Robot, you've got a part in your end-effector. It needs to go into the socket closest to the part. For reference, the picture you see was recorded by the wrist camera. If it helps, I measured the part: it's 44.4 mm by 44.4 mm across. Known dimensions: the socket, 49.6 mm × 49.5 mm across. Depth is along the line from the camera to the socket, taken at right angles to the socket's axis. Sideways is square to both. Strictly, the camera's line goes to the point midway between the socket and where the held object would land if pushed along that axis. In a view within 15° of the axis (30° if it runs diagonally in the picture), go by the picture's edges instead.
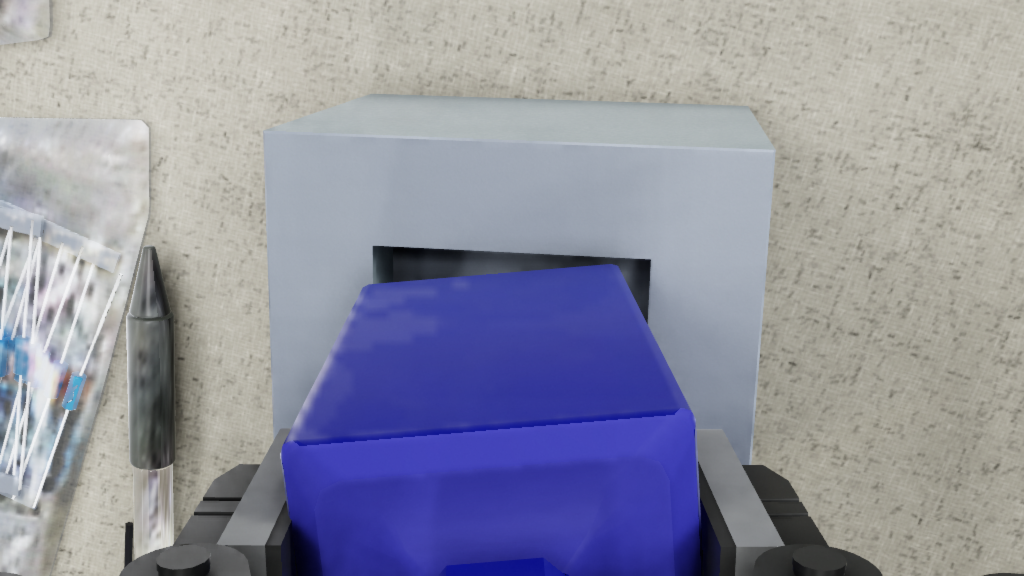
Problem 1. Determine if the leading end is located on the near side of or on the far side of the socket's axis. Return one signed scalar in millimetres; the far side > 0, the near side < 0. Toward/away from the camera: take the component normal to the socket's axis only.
0.0

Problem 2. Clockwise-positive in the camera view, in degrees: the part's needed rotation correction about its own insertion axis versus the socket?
6°

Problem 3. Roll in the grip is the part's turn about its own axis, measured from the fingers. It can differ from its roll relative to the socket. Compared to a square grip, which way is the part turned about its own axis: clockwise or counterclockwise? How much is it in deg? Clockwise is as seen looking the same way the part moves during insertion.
5 degrees counterclockwise

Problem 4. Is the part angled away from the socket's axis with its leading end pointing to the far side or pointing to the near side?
Far side

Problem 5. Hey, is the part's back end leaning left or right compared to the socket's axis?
Right

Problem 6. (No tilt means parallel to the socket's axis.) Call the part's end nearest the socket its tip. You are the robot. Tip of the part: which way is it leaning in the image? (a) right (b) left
b

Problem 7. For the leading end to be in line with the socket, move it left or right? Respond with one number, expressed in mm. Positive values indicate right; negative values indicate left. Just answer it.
0.2
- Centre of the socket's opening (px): (507, 385)
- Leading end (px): (501, 396)
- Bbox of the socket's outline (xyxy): [371, 244, 651, 521]
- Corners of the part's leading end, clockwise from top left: (360, 283), (619, 261), (635, 504), (388, 524)
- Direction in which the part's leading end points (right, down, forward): [-0.01, -0.22, 0.98]
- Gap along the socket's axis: 6.3 mm
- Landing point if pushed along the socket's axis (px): (506, 384)
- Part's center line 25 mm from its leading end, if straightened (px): (478, 451)
